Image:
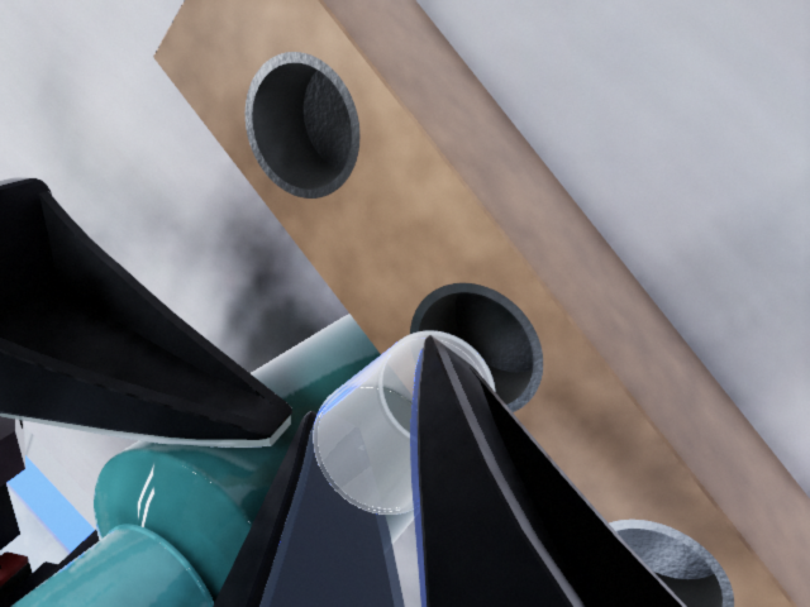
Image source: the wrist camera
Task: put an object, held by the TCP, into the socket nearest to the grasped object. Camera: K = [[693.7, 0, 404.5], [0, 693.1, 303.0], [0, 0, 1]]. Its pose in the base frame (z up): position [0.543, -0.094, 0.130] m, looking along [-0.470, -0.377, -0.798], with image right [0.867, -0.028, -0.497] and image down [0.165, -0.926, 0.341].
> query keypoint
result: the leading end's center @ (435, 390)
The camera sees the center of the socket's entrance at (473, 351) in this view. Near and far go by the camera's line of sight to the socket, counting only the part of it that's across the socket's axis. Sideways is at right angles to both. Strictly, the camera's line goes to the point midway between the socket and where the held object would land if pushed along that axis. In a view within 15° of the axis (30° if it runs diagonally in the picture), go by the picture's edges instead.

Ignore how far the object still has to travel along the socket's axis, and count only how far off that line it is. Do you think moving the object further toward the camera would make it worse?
No
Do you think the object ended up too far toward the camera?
No
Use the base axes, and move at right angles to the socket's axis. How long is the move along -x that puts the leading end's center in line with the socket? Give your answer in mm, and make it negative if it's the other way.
-3.0
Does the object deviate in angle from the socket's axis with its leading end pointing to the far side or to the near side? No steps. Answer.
Far side
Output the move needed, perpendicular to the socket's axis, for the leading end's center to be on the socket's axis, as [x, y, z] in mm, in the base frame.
[3.0, 4.2, 0.0]
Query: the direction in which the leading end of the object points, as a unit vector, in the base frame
[-0.14, -0.15, -0.98]
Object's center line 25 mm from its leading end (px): (373, 451)
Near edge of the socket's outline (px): (512, 314)
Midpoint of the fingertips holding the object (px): (393, 393)
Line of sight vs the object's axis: 28 degrees
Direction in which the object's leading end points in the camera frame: [0.37, -0.22, 0.90]
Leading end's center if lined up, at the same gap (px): (452, 371)
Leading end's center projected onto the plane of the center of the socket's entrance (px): (457, 369)
